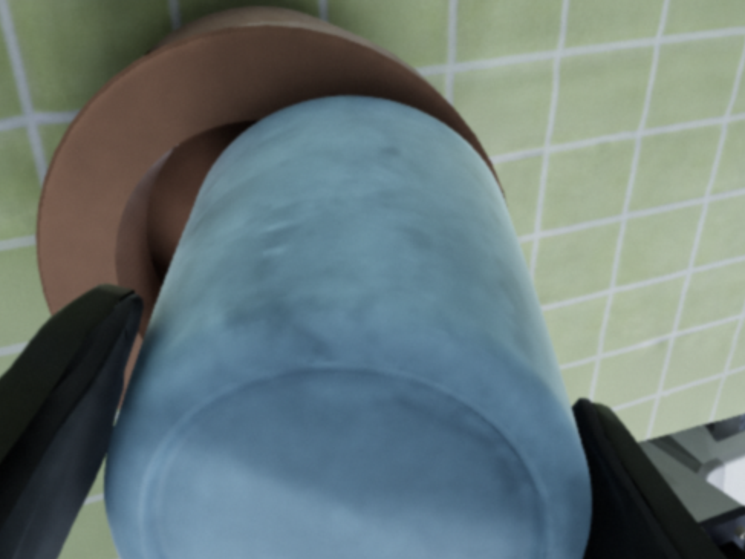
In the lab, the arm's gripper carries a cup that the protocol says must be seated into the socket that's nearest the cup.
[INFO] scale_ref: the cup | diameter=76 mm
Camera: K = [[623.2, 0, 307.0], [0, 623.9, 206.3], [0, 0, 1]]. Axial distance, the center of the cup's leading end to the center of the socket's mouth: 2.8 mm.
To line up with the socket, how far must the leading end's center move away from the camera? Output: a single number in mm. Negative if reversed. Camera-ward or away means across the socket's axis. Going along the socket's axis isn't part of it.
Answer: +10.2

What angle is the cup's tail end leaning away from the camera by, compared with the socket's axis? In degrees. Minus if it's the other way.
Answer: 0

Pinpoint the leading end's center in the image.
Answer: (347, 254)

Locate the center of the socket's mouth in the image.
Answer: (269, 275)

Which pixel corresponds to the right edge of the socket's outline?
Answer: (423, 303)

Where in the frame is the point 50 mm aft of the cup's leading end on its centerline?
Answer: (343, 374)

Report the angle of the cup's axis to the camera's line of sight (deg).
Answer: 23°

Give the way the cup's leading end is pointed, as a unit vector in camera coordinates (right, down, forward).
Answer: [0.07, -0.32, 0.95]

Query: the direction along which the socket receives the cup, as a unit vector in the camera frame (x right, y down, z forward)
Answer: [0.07, -0.31, 0.95]

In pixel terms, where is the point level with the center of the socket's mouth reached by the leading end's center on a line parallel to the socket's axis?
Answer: (347, 250)

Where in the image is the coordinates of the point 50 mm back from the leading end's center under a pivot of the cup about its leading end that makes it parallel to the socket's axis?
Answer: (344, 372)
